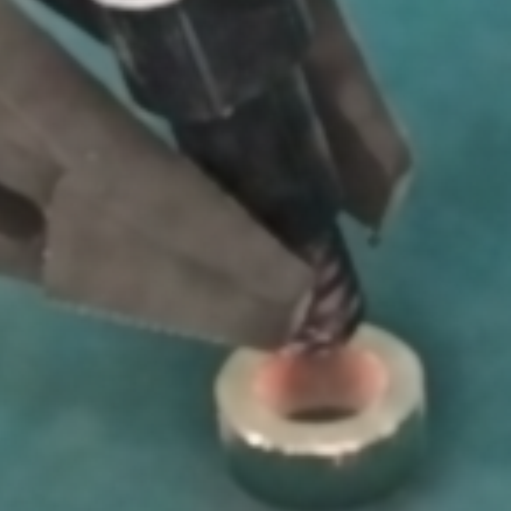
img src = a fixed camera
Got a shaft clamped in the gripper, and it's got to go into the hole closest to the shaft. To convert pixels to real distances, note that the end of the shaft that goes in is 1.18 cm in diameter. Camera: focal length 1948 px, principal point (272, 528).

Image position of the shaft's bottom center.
(318, 326)
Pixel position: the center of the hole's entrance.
(319, 382)
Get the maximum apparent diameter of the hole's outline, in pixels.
126
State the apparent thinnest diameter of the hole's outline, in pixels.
80
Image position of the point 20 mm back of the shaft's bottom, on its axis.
(270, 201)
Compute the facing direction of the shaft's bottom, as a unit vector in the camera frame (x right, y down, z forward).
[0.28, 0.61, 0.74]
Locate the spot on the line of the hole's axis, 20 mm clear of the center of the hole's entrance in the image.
(309, 246)
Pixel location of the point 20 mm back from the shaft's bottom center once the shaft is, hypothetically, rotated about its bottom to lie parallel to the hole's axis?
(308, 182)
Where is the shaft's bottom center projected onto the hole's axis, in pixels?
(315, 327)
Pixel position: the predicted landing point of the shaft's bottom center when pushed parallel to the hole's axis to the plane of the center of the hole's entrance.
(322, 381)
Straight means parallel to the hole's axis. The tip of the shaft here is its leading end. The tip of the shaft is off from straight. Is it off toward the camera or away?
away
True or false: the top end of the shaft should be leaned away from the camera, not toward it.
True
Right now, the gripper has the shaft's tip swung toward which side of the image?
Right
